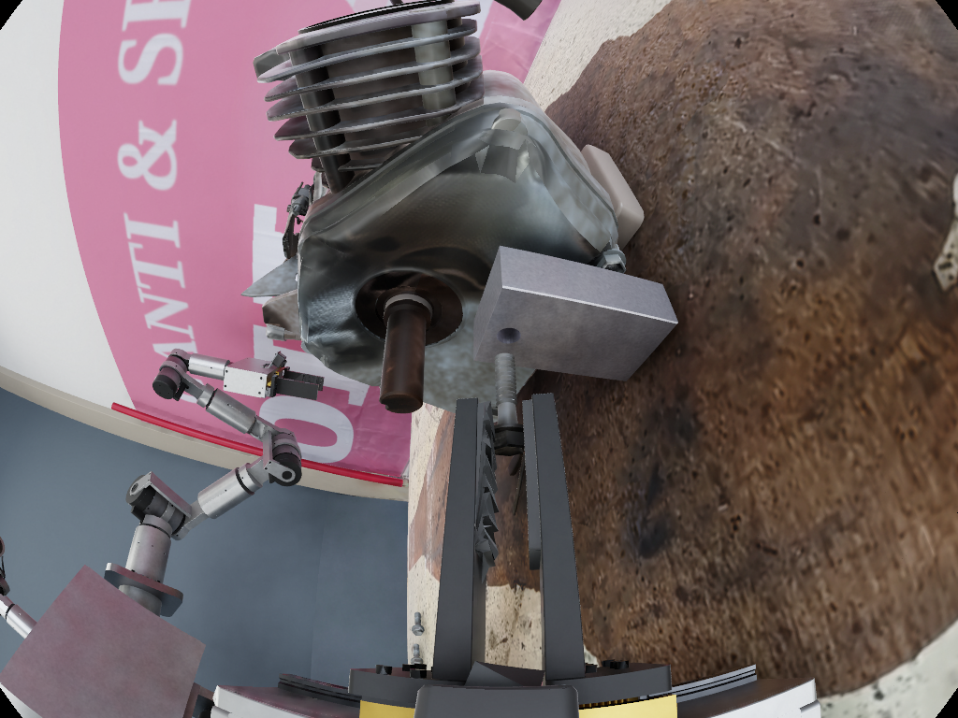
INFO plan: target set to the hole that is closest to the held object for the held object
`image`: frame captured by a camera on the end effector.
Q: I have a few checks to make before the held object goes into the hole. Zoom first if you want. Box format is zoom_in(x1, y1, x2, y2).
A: zoom_in(400, 300, 550, 450)
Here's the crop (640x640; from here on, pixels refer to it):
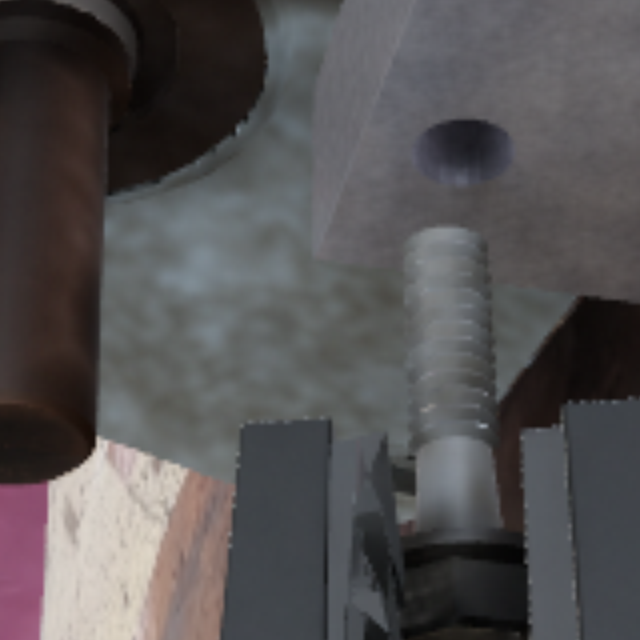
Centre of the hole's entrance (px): (463, 153)
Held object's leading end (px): (445, 250)
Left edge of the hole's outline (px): (410, 156)
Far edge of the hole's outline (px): (464, 185)
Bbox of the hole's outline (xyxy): [410, 118, 515, 185]
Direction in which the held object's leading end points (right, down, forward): [-0.01, -0.85, 0.53]
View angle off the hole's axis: 51°
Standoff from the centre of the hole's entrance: 8 mm
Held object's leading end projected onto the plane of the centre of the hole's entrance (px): (441, 181)
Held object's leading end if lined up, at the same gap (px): (467, 222)
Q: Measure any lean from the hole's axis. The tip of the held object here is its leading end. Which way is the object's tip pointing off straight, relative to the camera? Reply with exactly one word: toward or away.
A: toward
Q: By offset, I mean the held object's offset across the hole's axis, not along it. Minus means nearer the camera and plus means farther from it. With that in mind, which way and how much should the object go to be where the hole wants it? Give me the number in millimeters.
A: -4 mm
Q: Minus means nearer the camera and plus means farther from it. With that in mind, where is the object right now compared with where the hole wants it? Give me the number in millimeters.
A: +4 mm
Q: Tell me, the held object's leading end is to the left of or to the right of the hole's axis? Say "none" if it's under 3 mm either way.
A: none
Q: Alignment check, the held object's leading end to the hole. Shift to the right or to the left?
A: Right
